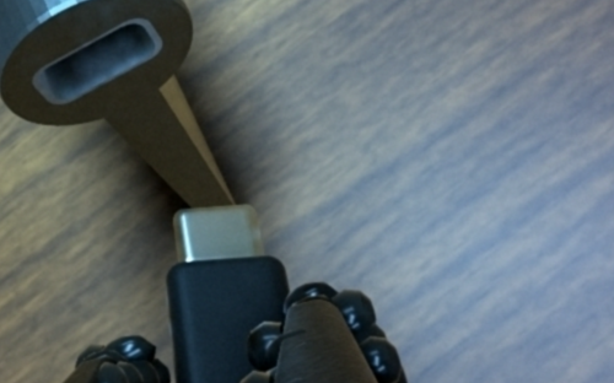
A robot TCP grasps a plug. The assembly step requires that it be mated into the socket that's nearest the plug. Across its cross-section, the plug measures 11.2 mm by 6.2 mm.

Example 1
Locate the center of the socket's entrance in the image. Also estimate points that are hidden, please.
[97, 62]

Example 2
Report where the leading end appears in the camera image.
[213, 209]

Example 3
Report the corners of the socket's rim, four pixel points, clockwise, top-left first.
[33, 75], [137, 17], [160, 50], [60, 104]

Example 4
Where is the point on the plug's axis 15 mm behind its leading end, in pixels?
[233, 336]

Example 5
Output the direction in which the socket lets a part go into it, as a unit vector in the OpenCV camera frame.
[-0.32, -0.80, 0.50]

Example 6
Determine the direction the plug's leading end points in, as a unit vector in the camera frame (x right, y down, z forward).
[-0.05, -0.74, 0.67]

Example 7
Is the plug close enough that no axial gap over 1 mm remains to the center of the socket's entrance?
No

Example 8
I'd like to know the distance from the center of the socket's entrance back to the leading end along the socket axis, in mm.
18 mm

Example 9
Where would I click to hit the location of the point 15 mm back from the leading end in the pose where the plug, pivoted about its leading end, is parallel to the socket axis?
[274, 343]

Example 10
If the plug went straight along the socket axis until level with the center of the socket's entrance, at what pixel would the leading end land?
[150, 72]

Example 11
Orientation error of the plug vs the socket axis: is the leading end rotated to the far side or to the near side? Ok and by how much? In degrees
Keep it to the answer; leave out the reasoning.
Far side, 14.4 degrees

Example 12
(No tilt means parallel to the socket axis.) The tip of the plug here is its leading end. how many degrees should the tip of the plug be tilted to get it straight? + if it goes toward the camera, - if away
+14.4°

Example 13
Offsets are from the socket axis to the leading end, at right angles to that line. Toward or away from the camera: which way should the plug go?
Toward the camera

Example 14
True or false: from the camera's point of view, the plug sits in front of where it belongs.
False

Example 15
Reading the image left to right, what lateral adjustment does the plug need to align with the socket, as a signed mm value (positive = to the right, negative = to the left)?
-5 mm

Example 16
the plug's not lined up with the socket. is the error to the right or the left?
to the right

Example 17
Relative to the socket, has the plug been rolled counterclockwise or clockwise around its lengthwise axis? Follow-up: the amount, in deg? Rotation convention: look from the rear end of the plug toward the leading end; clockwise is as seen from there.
Clockwise, 21.5 degrees

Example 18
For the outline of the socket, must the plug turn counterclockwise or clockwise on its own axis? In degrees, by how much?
Counterclockwise, 21.5 degrees

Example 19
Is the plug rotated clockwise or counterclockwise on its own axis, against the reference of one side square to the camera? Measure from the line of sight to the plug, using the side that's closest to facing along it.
Clockwise

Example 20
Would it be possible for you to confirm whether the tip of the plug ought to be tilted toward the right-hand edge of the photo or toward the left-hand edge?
It ought to be tilted toward the left-hand edge.

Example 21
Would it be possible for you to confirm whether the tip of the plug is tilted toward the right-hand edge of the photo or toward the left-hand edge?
It is tilted toward the right-hand edge.

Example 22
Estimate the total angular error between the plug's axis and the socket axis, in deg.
18.9 degrees

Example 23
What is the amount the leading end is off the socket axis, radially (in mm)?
7 mm
